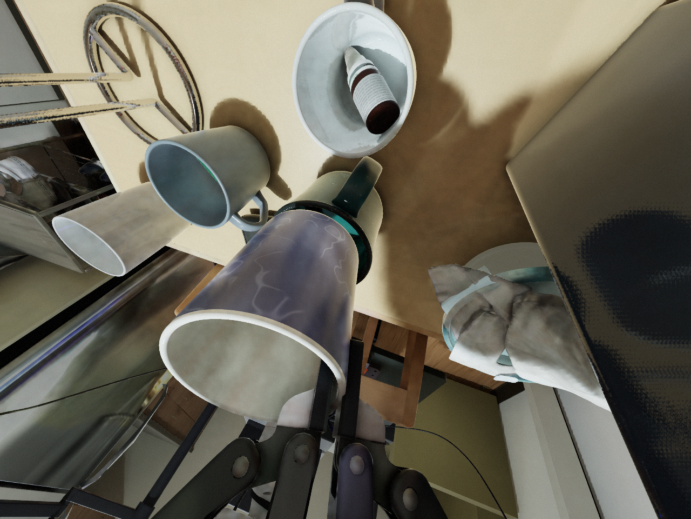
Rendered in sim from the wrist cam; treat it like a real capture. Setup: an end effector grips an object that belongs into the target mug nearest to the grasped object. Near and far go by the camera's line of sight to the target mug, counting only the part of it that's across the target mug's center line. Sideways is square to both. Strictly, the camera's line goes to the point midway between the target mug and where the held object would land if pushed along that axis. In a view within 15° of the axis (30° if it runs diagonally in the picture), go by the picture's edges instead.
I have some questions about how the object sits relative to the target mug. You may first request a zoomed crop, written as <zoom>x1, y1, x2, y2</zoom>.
<zoom>170, 70, 590, 490</zoom>
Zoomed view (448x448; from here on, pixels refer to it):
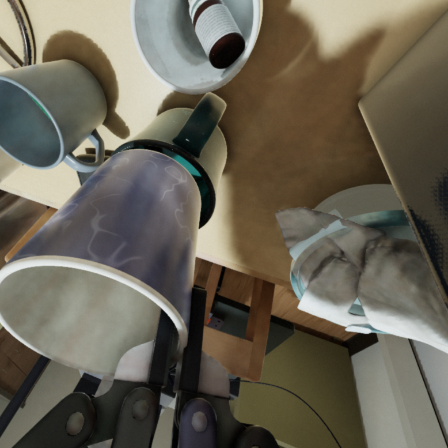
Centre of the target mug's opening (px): (158, 194)
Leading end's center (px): (147, 199)
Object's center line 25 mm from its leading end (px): (137, 222)
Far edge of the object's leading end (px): (127, 233)
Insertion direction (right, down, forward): [0.28, -0.62, 0.74]
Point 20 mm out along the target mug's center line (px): (149, 208)
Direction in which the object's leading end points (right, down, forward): [0.12, -0.55, 0.82]
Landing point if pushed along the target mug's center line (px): (167, 169)
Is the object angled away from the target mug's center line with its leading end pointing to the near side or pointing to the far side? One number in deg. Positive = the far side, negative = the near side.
10
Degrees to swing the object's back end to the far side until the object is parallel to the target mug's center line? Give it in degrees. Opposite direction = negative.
10
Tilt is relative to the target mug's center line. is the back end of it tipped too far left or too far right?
right
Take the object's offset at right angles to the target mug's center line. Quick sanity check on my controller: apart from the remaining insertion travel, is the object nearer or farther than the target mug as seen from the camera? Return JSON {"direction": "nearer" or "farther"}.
{"direction": "nearer"}
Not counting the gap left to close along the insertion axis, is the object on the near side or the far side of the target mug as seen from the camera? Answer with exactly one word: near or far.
near
